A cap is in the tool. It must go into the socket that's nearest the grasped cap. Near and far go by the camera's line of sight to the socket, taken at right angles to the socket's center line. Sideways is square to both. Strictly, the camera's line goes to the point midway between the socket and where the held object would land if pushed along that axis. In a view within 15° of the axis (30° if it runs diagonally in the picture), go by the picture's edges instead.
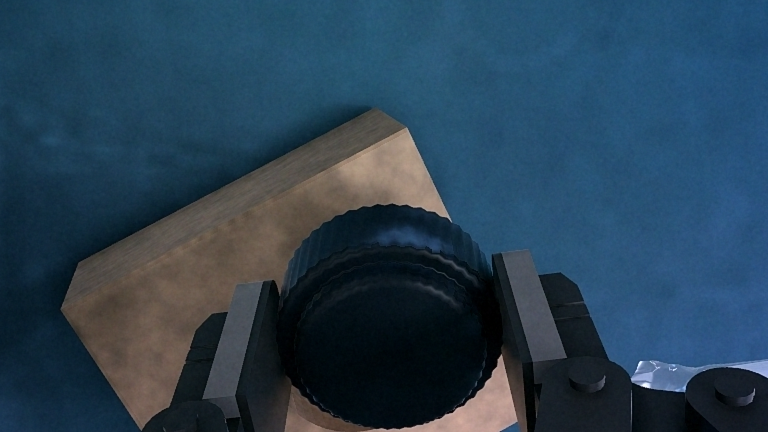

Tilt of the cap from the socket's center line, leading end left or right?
right
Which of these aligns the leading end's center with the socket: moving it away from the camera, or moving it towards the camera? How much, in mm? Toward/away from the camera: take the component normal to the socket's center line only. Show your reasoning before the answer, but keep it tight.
Leading end at (388, 296), socket at (360, 350)
Gap along the axis ≈ 32.9 mm
Pushed straight in, it lands at (357, 248)
Its miss has a component of 90.3 px towards the camera
Scale that way ≈ 3.94 px/mm
Offset = 90.3 / 3.94 = 22.9 mm
Answer: 22.9 mm away
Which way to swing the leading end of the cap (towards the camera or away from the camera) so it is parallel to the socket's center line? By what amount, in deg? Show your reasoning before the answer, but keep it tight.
Leading end at (388, 296)
20 mm back along its center line: (389, 359)
If it were straight, that would be at (413, 334)
The difference has a component of 12.6 px away from the camera
At about 5.16 px/mm, that's 12.6 / 5.16 = 2.4 mm
Its rear end leans asin(2.4 / 20) = 7° that way, so its leading end points towards the camera
Answer: 7° away
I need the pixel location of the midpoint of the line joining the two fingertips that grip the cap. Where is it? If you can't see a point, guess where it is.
(389, 323)
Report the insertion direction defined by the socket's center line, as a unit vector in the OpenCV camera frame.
[-0.21, -0.25, 0.95]
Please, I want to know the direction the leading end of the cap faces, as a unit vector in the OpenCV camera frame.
[-0.01, -0.47, 0.88]
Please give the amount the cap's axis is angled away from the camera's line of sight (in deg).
34
